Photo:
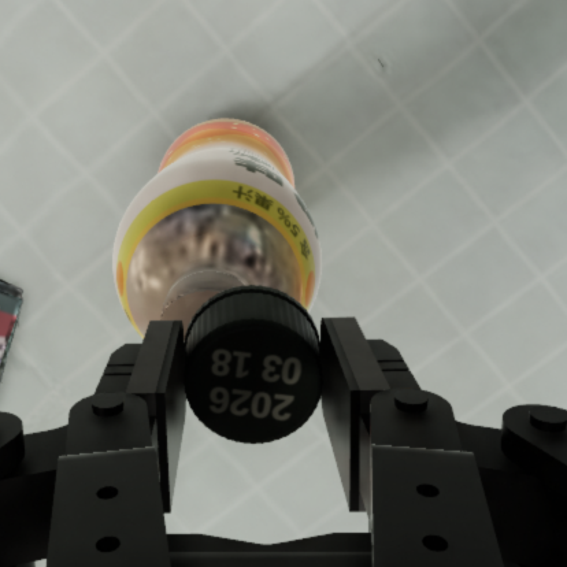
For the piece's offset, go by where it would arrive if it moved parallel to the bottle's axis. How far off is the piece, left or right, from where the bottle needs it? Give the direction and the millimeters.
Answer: 10.2 mm right
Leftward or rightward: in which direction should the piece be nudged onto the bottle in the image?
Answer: Leftward
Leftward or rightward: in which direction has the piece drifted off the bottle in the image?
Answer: Rightward
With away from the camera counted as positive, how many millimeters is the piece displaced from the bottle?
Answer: -3.3 mm
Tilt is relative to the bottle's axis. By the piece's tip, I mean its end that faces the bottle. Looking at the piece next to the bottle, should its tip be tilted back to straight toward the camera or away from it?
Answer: Its tip should be tilted back away from the camera.
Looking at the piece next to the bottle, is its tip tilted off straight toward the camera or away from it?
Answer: Its tip is tilted off toward the camera.
